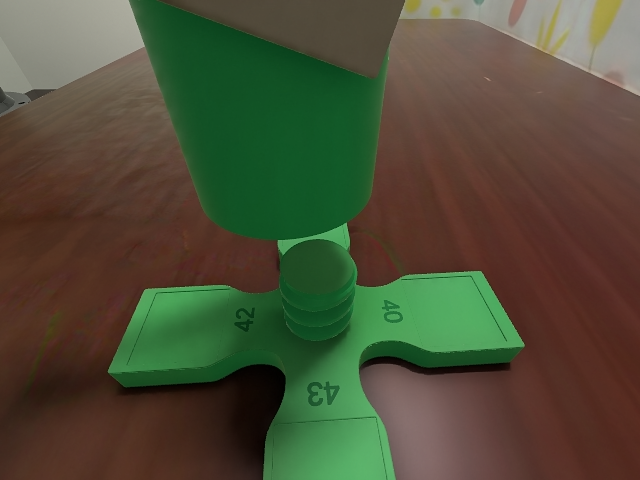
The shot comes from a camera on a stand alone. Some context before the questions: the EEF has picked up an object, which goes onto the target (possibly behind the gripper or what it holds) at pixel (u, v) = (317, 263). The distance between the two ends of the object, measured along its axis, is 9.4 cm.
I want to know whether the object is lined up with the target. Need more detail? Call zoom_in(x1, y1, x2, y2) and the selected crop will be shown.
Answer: zoom_in(150, 0, 470, 320)
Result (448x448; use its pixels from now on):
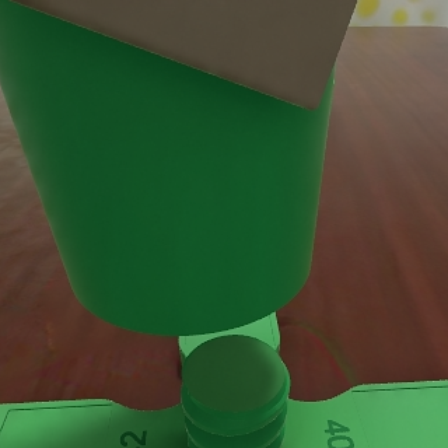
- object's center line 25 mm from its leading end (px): [175, 98]
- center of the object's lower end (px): [192, 255]
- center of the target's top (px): [234, 369]
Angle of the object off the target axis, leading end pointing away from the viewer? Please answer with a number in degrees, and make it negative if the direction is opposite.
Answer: 0
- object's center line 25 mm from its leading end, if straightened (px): [176, 98]
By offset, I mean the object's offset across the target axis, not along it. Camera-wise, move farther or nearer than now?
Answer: Nearer
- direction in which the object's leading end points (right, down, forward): [0.01, 0.73, 0.68]
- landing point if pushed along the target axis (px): [201, 351]
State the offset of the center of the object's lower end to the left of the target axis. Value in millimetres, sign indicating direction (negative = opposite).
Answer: +7
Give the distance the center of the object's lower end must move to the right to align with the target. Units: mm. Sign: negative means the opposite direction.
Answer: +7
